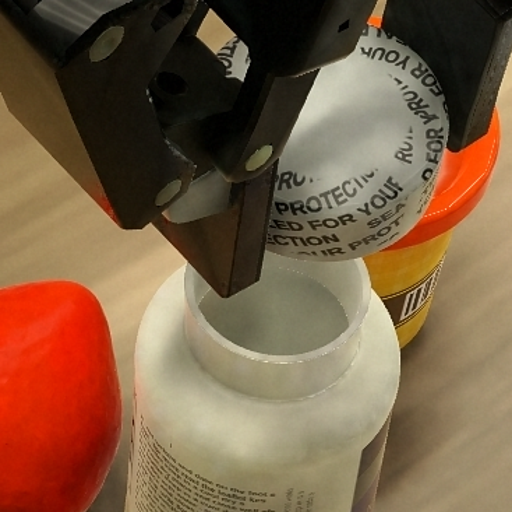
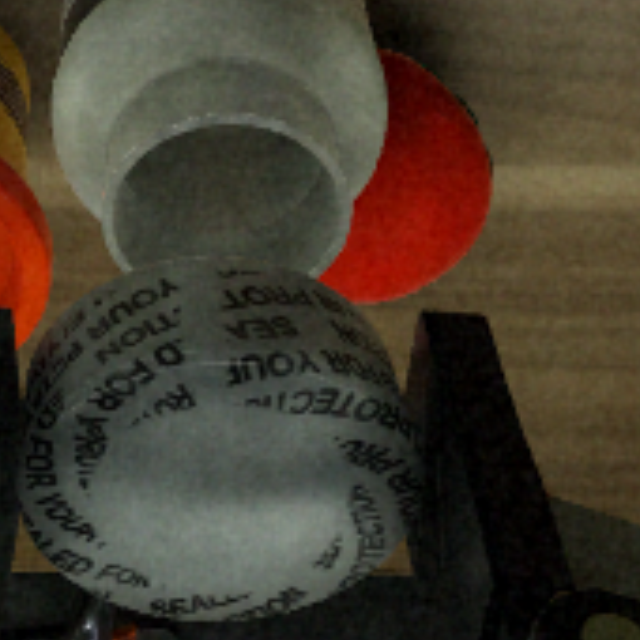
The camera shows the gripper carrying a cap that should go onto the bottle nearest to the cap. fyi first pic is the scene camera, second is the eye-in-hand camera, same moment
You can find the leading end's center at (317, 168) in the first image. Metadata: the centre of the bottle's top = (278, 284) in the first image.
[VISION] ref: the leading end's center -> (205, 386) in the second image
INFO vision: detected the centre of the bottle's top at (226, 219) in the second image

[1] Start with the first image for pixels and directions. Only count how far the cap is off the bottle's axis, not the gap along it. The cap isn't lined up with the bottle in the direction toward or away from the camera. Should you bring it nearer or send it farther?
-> Nearer
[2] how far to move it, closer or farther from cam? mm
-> closer, 2 mm
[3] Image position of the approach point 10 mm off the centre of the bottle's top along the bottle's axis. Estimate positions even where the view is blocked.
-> (282, 250)
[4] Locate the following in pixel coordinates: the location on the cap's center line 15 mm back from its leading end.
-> (324, 113)
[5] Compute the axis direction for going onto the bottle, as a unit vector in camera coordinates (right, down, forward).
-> [-0.14, 0.54, 0.83]
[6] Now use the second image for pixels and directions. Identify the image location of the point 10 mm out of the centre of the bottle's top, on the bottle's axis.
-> (230, 271)
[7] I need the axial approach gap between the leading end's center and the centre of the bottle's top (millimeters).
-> 31 mm
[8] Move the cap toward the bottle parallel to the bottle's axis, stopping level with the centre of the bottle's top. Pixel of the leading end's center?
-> (197, 208)
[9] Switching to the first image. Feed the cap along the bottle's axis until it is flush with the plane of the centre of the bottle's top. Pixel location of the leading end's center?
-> (301, 280)
